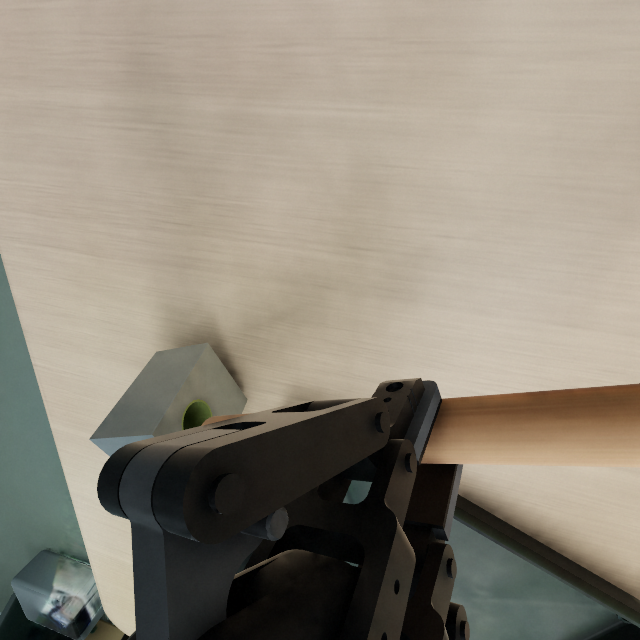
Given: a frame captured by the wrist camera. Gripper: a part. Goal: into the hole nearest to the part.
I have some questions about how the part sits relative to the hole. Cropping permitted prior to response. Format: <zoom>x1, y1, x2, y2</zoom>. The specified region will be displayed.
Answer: <zoom>120, 350, 260, 490</zoom>
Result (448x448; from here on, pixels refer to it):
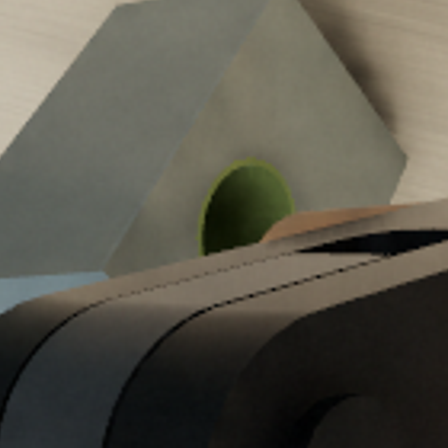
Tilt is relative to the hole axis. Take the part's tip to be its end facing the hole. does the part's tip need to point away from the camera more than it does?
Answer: no
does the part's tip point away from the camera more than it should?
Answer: yes
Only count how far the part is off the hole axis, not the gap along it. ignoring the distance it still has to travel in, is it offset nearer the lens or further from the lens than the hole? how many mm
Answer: nearer the lens, 6.4 mm
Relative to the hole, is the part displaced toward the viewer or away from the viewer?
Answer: Toward the viewer
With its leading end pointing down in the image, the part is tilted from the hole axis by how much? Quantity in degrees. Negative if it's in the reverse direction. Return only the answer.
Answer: -1
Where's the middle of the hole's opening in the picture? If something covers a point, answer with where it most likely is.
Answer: (250, 232)
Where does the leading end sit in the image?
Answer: (298, 279)
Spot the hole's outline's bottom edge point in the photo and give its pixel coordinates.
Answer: (248, 302)
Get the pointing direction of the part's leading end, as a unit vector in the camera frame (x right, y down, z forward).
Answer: [-0.83, 0.20, 0.52]
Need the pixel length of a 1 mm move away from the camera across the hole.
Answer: 3.6
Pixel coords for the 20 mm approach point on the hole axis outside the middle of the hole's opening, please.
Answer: (337, 225)
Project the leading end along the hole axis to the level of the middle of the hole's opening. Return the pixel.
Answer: (224, 283)
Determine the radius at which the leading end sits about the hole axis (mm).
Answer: 10.9
